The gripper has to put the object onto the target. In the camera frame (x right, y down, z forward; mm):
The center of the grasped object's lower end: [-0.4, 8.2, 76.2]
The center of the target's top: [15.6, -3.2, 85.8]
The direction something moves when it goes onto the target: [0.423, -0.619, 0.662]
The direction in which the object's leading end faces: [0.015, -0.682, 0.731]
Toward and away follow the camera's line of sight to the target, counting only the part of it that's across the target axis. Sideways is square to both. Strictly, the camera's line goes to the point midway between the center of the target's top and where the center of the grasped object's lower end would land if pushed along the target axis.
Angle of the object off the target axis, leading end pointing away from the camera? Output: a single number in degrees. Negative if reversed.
8

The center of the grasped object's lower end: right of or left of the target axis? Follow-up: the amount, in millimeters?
left, 7 mm

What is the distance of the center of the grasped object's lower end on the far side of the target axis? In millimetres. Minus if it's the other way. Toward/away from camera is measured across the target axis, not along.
4

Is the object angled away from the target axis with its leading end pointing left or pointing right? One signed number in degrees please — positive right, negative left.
-23
